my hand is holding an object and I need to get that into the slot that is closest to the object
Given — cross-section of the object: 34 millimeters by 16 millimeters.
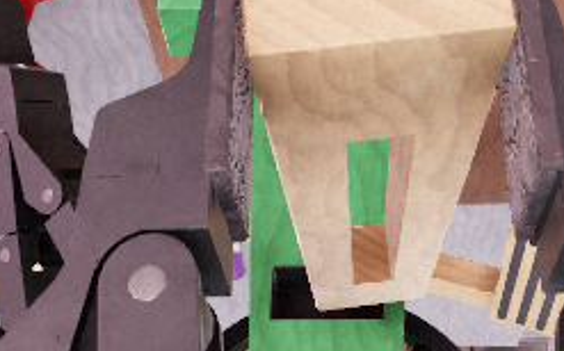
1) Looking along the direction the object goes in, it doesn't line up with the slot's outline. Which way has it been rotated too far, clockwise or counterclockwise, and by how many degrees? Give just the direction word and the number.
counterclockwise 7

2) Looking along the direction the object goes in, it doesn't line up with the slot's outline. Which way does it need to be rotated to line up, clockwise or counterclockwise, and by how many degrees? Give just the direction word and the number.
clockwise 7

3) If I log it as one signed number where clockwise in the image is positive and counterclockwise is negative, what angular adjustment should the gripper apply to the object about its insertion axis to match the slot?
7°

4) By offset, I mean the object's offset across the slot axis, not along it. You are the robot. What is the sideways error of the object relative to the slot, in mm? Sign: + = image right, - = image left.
+13.7 mm

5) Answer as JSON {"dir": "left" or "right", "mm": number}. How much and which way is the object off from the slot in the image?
{"dir": "right", "mm": 13.7}

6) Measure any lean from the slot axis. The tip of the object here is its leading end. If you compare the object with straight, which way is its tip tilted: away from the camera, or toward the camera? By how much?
Away from the camera, 14 degrees
